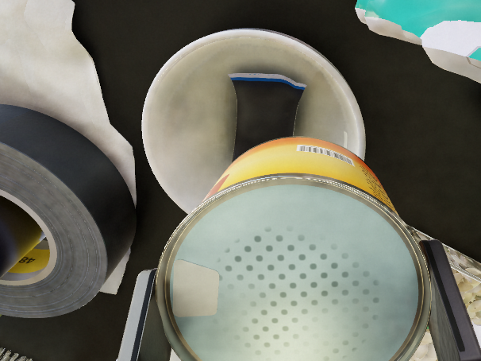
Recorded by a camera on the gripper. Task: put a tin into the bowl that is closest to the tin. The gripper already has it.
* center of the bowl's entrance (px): (253, 150)
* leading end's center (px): (299, 225)
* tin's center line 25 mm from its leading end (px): (297, 252)
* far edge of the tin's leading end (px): (279, 300)
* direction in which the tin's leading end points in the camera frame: [0.00, -0.32, 0.95]
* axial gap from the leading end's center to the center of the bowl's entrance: 35.2 mm
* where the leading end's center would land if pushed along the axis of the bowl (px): (303, 188)
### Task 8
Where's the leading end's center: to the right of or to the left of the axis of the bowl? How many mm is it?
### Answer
30.1 mm right
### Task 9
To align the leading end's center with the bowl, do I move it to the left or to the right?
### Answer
left
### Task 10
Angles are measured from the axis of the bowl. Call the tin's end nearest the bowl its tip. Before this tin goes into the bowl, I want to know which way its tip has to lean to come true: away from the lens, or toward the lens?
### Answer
Toward the lens
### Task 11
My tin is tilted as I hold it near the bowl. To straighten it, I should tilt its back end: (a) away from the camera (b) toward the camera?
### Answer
a
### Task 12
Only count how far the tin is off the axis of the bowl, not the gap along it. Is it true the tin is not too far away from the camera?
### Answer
No
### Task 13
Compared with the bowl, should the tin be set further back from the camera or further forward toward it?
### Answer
Further forward
